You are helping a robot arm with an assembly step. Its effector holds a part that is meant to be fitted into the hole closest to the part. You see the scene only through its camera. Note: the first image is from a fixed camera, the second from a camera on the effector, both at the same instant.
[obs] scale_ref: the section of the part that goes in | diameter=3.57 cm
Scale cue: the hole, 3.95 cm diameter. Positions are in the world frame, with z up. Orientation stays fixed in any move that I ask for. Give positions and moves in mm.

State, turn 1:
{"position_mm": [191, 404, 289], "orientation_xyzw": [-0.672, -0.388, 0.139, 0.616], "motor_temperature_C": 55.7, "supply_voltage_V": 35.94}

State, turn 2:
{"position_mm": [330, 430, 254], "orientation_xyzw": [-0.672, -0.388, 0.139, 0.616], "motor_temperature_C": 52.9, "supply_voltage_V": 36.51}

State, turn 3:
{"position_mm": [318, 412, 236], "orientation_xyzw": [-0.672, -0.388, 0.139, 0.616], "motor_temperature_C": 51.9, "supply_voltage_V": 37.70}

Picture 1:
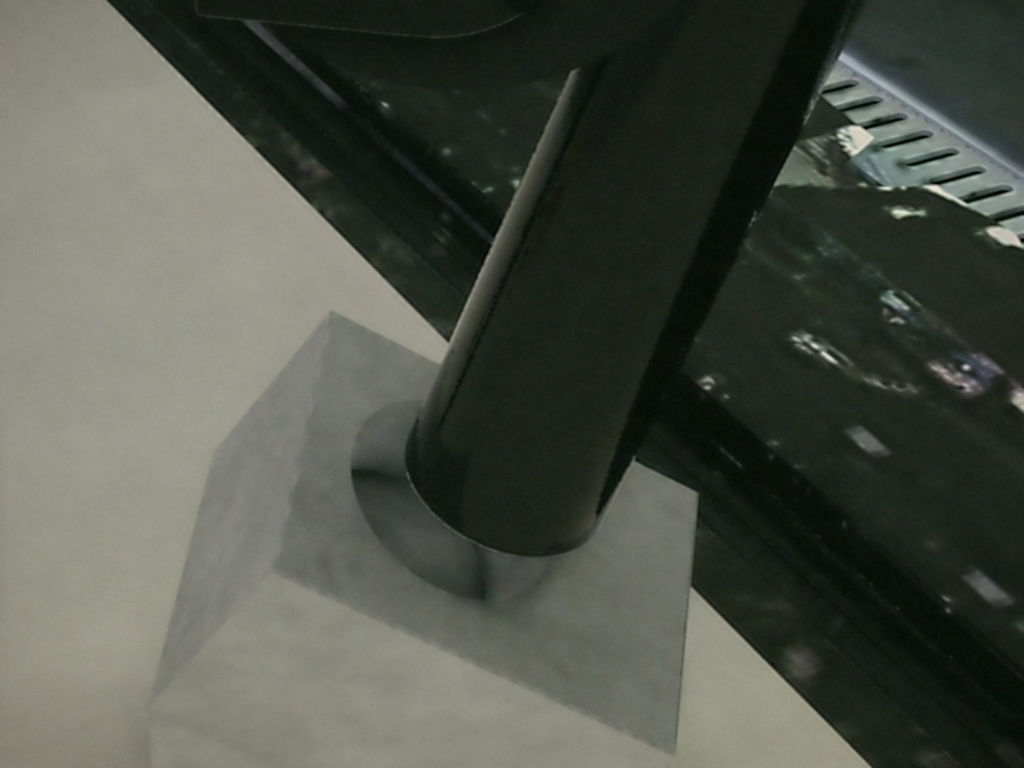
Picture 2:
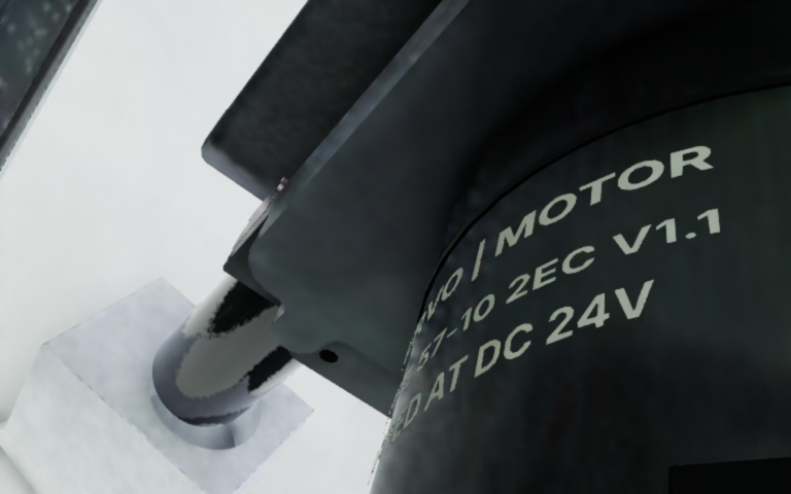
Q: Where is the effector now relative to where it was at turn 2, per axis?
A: [-12, -18, -18]
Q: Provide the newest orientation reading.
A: [-0.672, -0.388, 0.139, 0.616]
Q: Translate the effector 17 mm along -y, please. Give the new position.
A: [318, 395, 236]
